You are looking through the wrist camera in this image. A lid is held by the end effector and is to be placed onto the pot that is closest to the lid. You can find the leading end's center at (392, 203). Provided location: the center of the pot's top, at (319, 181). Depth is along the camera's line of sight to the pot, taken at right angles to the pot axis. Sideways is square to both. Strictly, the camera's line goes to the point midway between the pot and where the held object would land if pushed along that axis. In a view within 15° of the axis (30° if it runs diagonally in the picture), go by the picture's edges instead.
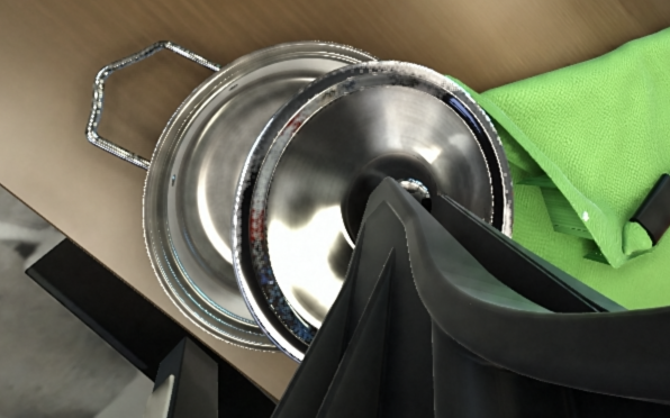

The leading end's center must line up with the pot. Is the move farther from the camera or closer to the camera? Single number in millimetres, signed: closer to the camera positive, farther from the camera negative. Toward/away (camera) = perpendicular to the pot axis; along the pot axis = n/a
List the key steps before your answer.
Leading end at (392, 203), pot at (319, 181)
Gap along the axis ≈ 10.2 mm
Pushed straight on, it lands at (382, 201)
Its miss has a component of 65.2 px farther from the camera
Scale that way ≈ 2.75 px/mm
Offset = 65.2 / 2.75 = 23.7 mm
Answer: +23.7
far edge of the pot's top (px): (444, 213)
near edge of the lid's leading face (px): (242, 166)
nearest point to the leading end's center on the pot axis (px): (326, 183)
